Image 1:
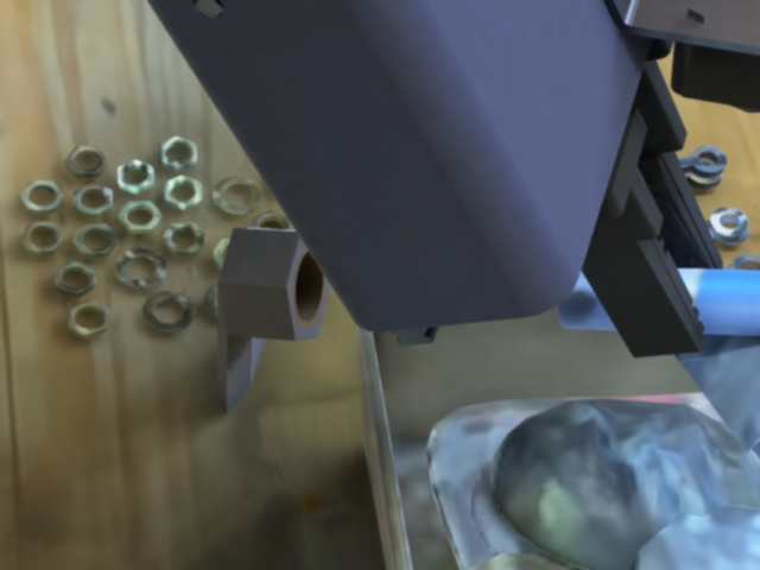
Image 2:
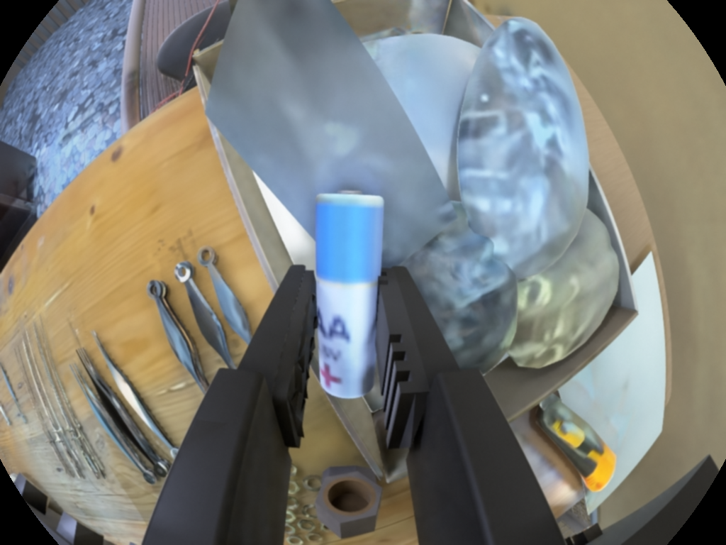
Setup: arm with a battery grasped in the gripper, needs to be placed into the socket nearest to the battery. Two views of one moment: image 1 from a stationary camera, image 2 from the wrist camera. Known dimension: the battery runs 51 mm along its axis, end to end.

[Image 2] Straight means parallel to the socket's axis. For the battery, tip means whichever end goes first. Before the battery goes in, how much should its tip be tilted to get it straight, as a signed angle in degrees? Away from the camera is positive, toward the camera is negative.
-3°
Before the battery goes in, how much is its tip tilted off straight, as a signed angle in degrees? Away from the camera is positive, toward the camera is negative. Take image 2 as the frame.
+3°
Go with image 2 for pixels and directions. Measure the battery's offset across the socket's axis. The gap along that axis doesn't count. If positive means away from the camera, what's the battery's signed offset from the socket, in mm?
-2.3 mm
